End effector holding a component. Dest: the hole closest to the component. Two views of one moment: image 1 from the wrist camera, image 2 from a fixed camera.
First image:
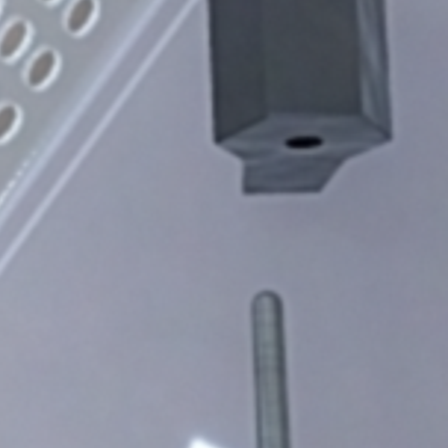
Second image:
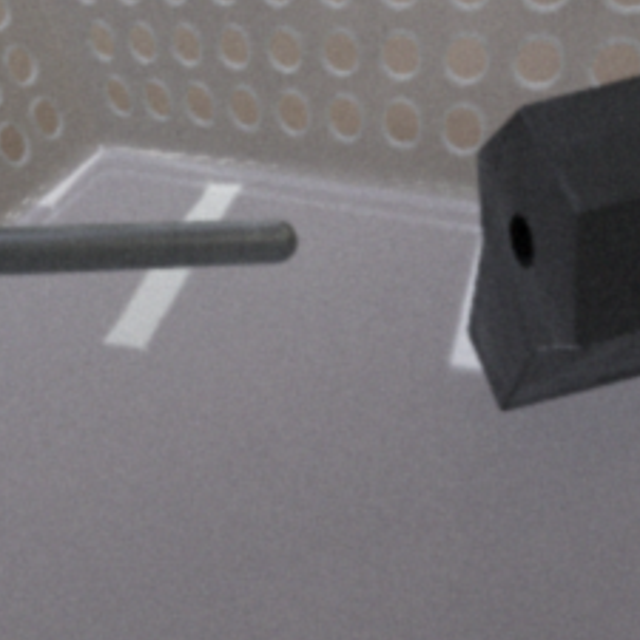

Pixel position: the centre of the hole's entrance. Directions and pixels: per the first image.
[303, 142]
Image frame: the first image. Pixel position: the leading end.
[266, 292]
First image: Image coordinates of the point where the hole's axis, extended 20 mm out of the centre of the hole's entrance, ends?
[309, 268]
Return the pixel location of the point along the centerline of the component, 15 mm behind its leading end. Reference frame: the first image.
[270, 381]
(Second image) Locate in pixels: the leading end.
[296, 241]
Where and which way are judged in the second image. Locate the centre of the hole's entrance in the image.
[521, 241]
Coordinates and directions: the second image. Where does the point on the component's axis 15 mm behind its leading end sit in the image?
[163, 245]
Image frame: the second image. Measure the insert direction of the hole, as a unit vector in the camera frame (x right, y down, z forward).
[0.97, -0.25, -0.01]
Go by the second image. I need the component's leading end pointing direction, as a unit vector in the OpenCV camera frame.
[0.97, -0.09, 0.23]
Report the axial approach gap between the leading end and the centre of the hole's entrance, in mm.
24
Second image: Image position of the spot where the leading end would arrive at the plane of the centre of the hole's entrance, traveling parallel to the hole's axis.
[498, 188]
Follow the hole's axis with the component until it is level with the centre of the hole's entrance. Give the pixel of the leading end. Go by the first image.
[259, 141]
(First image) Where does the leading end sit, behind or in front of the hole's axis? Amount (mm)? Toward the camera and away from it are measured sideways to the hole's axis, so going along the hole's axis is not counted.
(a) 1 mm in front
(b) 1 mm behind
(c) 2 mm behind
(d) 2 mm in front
d
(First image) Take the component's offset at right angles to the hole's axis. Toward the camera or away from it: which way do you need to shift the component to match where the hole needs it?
Away
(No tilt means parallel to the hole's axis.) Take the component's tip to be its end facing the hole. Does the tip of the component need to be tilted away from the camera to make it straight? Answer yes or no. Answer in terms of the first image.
no
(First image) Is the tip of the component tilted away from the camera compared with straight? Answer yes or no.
yes
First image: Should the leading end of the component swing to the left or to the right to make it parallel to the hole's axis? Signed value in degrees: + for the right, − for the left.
1
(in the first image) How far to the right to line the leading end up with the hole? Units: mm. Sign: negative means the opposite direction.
7
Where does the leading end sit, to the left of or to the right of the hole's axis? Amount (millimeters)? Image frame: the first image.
7 mm left
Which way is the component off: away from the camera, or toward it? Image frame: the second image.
away
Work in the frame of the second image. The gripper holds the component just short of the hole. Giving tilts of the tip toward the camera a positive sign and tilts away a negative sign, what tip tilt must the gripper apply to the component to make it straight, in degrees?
+13°
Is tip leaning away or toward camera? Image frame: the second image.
away
